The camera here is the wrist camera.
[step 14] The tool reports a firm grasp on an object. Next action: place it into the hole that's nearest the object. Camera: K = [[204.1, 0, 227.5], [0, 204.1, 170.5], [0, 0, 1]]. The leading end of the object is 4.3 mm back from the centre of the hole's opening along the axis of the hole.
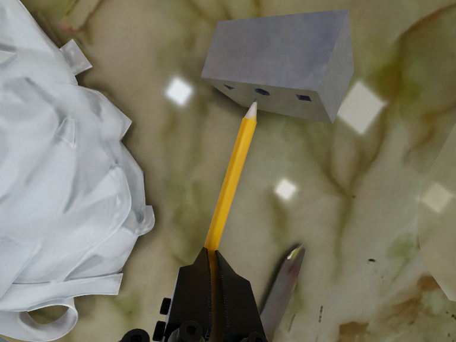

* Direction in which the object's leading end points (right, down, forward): [0.29, -0.95, -0.14]
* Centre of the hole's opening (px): (262, 92)
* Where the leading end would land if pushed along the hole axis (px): (259, 90)
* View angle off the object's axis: 77.2°
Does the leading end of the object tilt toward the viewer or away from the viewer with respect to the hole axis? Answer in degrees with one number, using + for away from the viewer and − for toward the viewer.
-1.4
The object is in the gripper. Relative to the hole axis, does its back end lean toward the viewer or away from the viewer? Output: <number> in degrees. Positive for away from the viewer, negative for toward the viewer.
+1.4
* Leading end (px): (256, 98)
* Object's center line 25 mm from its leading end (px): (242, 145)
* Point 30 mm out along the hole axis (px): (242, 146)
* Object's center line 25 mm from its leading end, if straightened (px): (240, 144)
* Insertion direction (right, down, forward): [0.33, -0.94, -0.12]
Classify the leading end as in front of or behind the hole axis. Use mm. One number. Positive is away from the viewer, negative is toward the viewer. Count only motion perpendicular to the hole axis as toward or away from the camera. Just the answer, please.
-1
